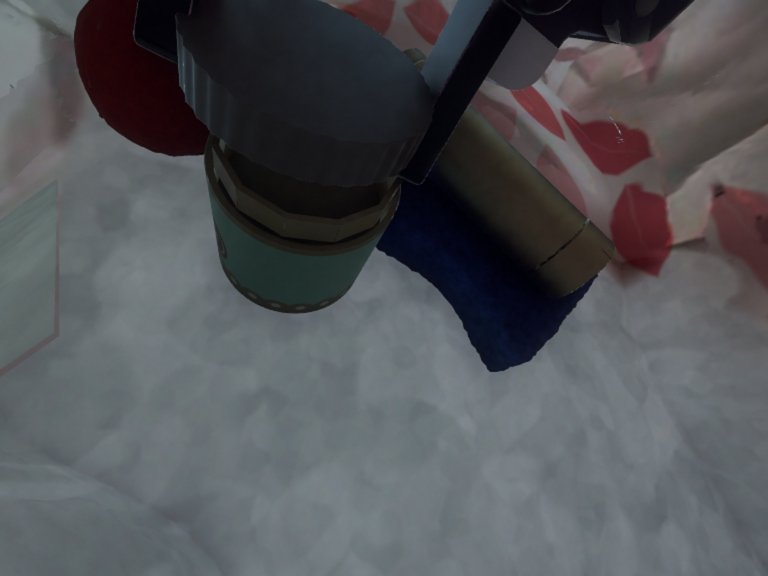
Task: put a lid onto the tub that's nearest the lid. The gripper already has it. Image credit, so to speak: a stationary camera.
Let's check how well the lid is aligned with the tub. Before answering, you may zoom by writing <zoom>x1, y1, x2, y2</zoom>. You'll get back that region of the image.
<zoom>50, 0, 460, 410</zoom>
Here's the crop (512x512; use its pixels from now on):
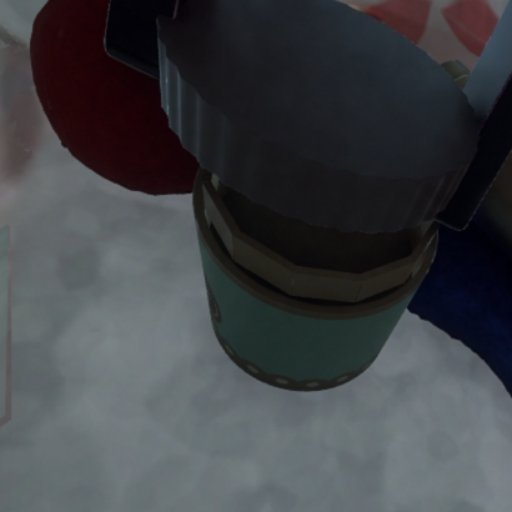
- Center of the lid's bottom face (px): (325, 128)

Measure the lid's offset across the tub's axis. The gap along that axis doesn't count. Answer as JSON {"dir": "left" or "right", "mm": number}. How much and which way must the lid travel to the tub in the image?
{"dir": "right", "mm": 2.6}

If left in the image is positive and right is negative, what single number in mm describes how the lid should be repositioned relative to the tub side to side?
-2.6 mm
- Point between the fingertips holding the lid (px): (307, 157)

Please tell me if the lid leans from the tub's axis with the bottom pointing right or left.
Left

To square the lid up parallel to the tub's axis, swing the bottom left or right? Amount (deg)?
4° right

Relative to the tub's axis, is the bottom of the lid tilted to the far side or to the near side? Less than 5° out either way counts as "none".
Near side

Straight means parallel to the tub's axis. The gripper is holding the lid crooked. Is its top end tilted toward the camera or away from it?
away

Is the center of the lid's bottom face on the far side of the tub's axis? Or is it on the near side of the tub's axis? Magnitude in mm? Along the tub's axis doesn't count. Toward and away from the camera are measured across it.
4.2 mm to the far side
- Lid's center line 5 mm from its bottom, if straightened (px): (329, 102)
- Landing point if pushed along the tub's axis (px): (319, 158)
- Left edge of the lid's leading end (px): (167, 70)
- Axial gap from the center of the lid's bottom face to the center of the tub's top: 6.8 mm
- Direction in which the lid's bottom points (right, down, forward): [-0.37, 0.52, 0.77]
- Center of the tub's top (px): (331, 179)
